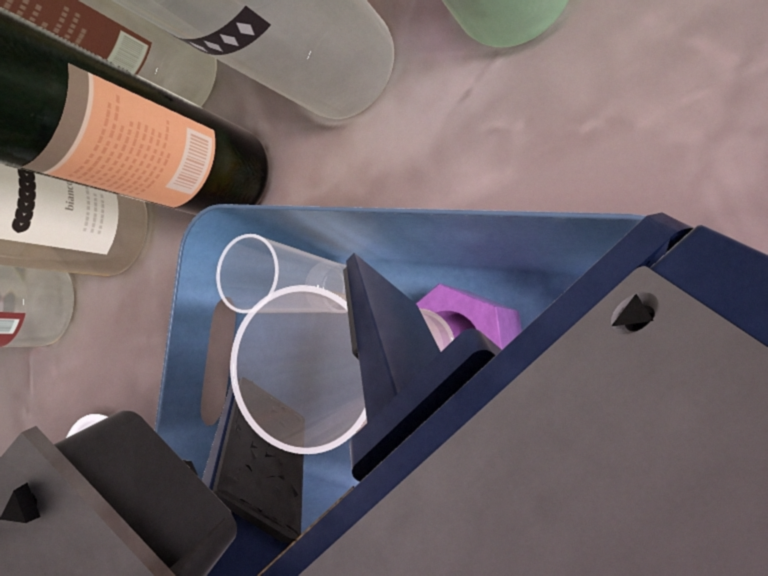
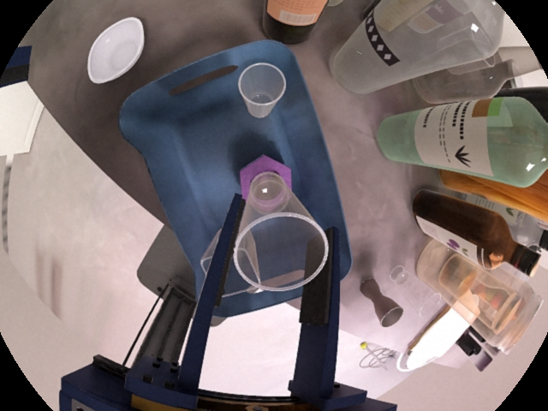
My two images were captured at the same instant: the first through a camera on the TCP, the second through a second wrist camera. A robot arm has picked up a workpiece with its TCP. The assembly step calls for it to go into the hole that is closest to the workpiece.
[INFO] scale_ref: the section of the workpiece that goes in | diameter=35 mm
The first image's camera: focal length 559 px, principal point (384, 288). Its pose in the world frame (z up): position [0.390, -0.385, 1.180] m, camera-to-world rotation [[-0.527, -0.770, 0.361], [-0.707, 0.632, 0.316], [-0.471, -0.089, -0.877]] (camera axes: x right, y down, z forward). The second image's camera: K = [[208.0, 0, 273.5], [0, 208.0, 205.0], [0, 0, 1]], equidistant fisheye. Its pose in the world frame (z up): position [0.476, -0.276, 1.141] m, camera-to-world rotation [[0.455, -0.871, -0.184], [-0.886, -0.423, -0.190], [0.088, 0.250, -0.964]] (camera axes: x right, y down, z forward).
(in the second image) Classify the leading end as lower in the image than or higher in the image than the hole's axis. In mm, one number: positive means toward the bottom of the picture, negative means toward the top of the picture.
-0.2
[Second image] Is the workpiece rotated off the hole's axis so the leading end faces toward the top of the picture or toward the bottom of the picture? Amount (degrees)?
Up, 7°
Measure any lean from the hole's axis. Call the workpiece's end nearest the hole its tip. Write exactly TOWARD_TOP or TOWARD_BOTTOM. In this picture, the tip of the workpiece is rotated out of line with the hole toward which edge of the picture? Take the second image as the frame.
TOWARD_TOP
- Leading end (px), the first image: (418, 346)
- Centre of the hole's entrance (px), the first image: (446, 346)
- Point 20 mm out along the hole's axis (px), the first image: (430, 346)
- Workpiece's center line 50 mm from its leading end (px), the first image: (375, 354)
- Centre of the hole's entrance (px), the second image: (266, 184)
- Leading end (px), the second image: (268, 189)
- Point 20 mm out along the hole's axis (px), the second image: (267, 187)
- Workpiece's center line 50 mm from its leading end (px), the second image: (272, 210)
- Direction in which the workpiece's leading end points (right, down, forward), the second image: [-0.09, -0.37, 0.92]
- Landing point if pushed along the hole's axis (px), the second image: (266, 184)
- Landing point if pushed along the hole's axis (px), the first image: (445, 346)
